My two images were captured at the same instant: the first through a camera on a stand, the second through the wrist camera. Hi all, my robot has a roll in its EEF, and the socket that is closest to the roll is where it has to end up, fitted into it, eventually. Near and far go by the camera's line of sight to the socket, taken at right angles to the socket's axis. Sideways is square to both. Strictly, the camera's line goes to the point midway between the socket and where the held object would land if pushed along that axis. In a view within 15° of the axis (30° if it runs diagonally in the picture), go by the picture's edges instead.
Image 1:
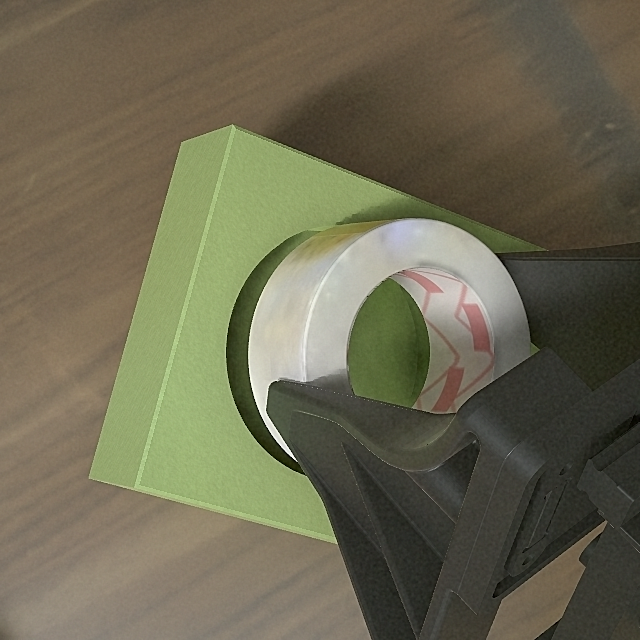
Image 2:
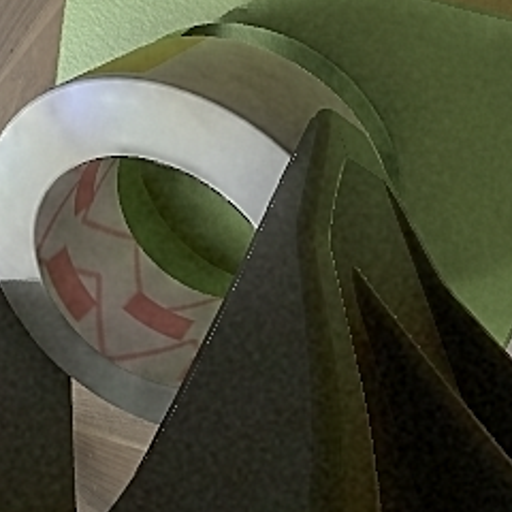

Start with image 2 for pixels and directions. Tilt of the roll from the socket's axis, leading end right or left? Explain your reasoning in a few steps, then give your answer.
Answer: Leading end at (215, 206)
20 mm back along its center line: (171, 258)
If it were straight, that would be at (166, 254)
The difference has a component of 6.7 px right
At about 6.13 px/mm, that's 6.7 / 6.13 = 1.1 mm
Its rear end leans asin(1.1 / 20) = 3° that way, so its leading end points left
Final answer: Left
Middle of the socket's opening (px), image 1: (342, 352)
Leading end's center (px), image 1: (361, 352)
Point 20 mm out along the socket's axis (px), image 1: (380, 352)
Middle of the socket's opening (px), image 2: (234, 186)
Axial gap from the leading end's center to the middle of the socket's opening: 10.0 mm
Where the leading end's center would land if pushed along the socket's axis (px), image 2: (236, 186)
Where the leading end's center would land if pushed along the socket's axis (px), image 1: (343, 352)

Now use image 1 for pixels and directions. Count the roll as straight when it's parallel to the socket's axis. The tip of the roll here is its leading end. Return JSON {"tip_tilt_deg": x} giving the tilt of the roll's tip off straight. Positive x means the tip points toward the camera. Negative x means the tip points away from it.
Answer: {"tip_tilt_deg": 2}

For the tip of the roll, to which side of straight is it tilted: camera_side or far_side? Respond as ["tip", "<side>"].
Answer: ["tip", "camera_side"]
